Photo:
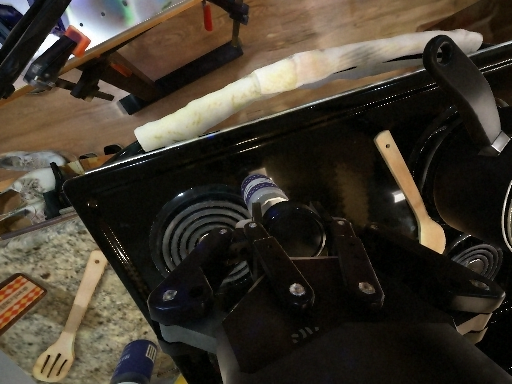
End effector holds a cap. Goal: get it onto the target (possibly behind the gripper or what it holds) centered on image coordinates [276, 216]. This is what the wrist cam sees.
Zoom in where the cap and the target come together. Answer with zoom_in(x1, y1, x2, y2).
zoom_in(210, 130, 330, 250)
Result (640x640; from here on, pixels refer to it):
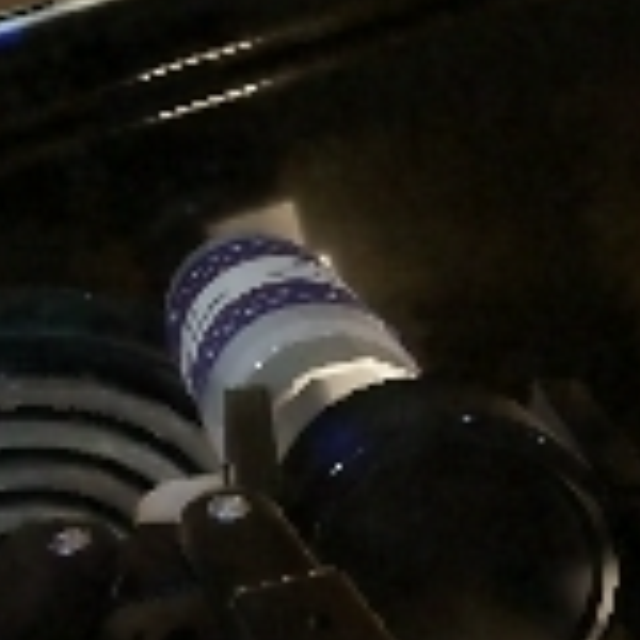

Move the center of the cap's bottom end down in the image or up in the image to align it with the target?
Down

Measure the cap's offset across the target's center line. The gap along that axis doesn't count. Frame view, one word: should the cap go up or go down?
down

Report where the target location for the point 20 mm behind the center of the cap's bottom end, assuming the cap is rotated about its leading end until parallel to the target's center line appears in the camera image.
[470, 588]

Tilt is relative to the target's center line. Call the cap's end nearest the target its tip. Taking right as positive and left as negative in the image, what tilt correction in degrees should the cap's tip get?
-8.1°

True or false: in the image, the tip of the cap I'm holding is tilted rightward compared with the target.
True

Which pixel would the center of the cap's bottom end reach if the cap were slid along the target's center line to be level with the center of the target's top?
[354, 434]

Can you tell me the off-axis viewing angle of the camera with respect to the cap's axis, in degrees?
25.2°

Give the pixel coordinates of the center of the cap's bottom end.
[418, 519]

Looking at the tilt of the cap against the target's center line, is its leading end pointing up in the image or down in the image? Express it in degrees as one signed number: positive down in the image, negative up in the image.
+3.8

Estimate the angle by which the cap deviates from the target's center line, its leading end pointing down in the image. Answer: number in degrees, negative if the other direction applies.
+3.8

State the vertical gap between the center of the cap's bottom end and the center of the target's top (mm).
34 mm

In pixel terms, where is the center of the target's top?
[352, 463]

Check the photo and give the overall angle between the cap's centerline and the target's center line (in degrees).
9.0°
